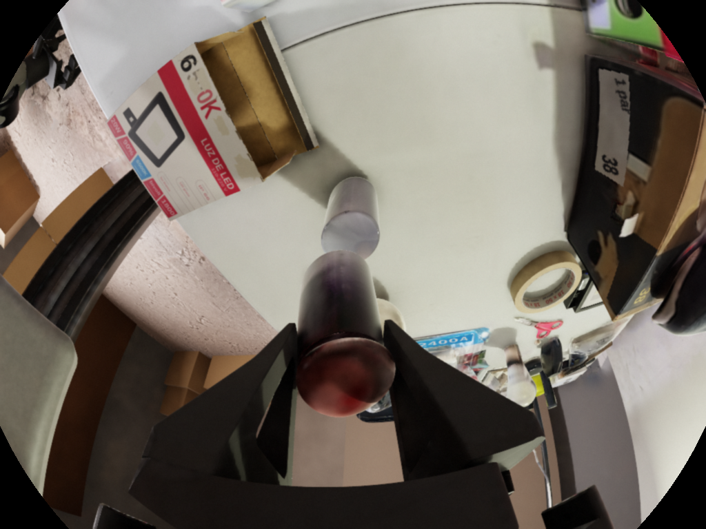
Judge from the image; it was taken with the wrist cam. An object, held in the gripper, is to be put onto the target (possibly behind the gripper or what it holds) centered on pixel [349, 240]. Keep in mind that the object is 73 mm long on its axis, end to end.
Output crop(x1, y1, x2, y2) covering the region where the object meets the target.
crop(200, 179, 550, 529)
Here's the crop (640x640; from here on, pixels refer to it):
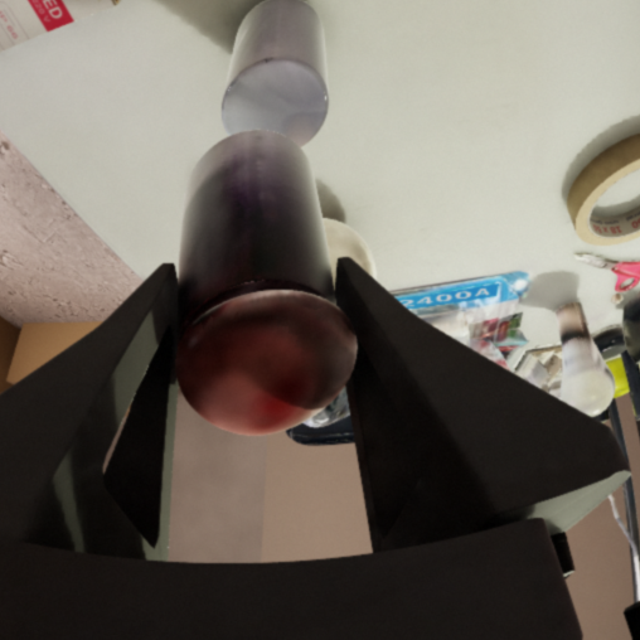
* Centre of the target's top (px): (274, 113)
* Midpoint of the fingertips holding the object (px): (256, 280)
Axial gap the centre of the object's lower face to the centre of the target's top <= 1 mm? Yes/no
No
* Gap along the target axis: 42.6 mm
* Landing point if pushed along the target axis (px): (258, 111)
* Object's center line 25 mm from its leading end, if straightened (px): (241, 270)
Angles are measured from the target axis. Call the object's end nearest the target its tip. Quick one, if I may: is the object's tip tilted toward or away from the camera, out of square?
Away
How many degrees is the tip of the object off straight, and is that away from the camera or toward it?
18.1°, away from the camera
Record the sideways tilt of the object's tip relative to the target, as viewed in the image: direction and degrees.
Left, 5.3°
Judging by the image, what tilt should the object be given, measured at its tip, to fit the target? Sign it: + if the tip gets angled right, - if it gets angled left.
5.3°
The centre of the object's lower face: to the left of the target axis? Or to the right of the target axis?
Left
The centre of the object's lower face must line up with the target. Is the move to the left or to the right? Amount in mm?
6.0 mm right
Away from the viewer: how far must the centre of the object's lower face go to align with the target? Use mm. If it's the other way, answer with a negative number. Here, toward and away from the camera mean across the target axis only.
+0.1
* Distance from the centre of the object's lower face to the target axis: 6.0 mm
